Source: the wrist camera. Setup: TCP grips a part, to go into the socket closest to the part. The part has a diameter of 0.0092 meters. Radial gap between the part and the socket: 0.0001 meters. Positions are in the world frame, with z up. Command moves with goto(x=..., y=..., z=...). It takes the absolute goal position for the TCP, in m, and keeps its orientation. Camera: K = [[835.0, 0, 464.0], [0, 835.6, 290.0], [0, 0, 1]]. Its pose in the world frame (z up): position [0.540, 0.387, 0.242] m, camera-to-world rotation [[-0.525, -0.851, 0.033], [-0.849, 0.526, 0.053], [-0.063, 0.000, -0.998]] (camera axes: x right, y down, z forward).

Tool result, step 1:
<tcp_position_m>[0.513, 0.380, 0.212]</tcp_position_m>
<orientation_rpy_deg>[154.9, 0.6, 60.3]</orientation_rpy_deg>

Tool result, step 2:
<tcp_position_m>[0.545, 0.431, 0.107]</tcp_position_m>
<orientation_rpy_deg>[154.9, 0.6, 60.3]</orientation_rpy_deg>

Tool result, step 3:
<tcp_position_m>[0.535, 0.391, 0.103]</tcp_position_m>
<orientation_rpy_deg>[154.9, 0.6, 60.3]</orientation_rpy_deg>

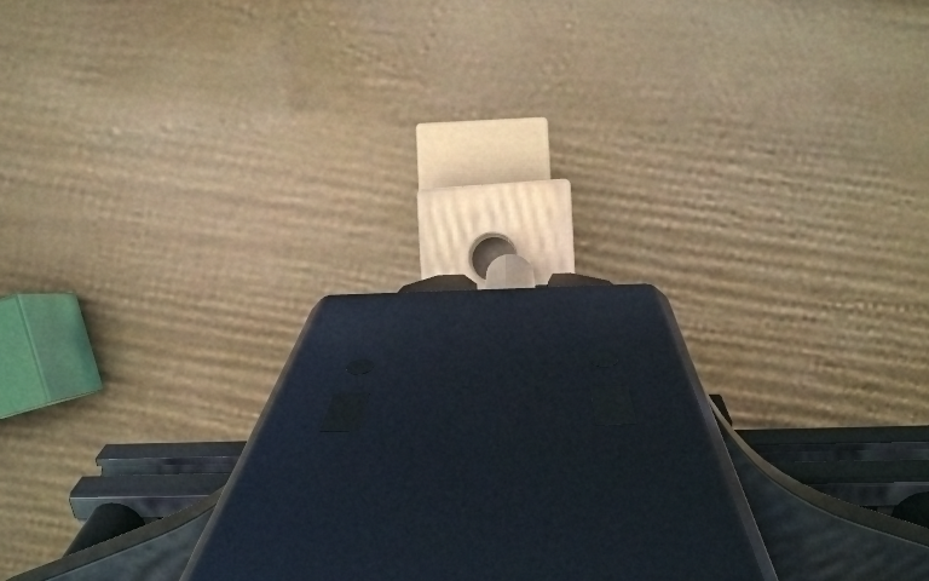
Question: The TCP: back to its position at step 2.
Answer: goto(x=0.545, y=0.431, z=0.107)
